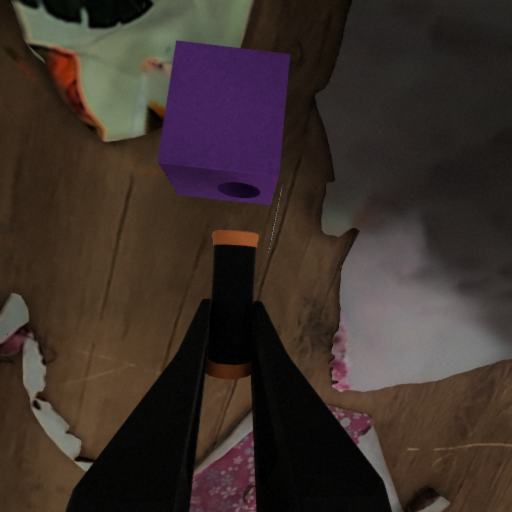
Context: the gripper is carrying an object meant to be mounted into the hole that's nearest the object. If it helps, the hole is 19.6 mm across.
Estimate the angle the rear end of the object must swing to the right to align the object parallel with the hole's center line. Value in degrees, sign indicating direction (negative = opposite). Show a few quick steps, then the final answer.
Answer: Leading end at (235, 232)
50 mm back along its center line: (229, 354)
If it were straight, that would be at (221, 357)
The difference has a component of 7.3 px to the right
At about 2.51 px/mm, that's 7.3 / 2.51 = 2.9 mm
Its rear end leans asin(2.9 / 50) = 3° that way, so its leading end points to the left
Answer: -3
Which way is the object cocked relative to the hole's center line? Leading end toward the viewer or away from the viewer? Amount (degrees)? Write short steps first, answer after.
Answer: If it were straight, the object would be seen about 78° from end-on
It's seen about 84° from end-on
Its rear end leans 84 - 78 = 6° away from the viewer, so its leading end points toward the viewer
Answer: Toward, 6°
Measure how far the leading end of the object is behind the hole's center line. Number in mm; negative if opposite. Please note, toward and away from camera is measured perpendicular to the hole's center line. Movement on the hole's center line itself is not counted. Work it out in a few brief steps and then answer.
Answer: Leading end at (235, 232), hole at (238, 190)
Gap along the axis ≈ 21.8 mm
Pushed straight in, it lands at (241, 182)
Its miss has a component of 8.0 px toward the viewer
Scale that way ≈ 0.82 px/mm
Offset = 8.0 / 0.82 = 9.8 mm
Answer: -9.8
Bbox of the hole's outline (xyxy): [217, 182, 260, 198]
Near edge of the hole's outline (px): (239, 182)
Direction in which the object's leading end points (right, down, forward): [0.05, -1.00, 0.04]
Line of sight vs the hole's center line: 70°
